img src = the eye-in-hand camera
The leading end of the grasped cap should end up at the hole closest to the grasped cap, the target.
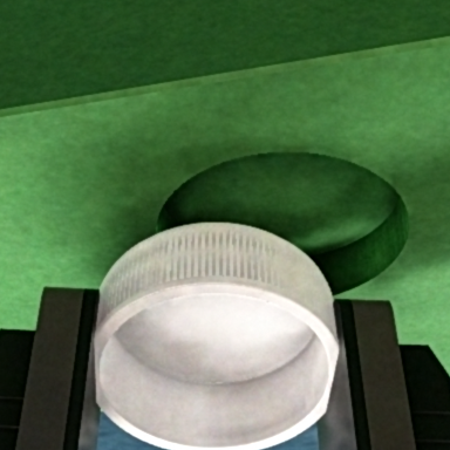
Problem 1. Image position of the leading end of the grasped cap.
(214, 304)

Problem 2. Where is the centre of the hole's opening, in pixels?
(282, 235)

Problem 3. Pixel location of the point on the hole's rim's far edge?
(279, 303)

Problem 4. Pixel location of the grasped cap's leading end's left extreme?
(101, 306)

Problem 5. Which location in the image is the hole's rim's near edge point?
(285, 151)

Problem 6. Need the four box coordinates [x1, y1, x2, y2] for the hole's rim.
[156, 152, 409, 303]

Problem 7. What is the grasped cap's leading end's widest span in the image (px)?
228 px

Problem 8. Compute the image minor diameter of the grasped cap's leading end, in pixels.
164 px

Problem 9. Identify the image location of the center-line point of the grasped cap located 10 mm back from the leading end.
(214, 358)

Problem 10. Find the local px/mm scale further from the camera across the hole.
4.5

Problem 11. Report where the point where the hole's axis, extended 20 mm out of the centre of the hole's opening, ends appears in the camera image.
(285, 368)

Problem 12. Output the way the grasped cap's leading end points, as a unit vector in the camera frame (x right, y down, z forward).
[-0.01, -0.73, 0.69]

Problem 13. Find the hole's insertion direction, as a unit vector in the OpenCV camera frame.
[0.01, -0.87, 0.50]

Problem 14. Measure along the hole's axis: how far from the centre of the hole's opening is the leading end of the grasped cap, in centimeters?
0.6 cm

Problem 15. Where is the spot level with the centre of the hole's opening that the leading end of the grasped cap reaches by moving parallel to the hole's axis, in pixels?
(215, 266)

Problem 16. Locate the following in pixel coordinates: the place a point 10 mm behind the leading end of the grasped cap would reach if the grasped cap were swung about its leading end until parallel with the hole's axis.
(213, 369)

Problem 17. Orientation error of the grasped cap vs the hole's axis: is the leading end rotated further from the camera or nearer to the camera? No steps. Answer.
further

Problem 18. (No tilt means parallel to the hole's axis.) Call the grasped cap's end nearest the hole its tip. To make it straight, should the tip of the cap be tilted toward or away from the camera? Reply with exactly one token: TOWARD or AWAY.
TOWARD

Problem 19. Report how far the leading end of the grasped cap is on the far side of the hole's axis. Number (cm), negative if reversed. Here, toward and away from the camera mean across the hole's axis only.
0.7

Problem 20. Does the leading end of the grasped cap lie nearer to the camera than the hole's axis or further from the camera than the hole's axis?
further

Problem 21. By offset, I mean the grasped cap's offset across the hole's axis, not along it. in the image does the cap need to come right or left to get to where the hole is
right
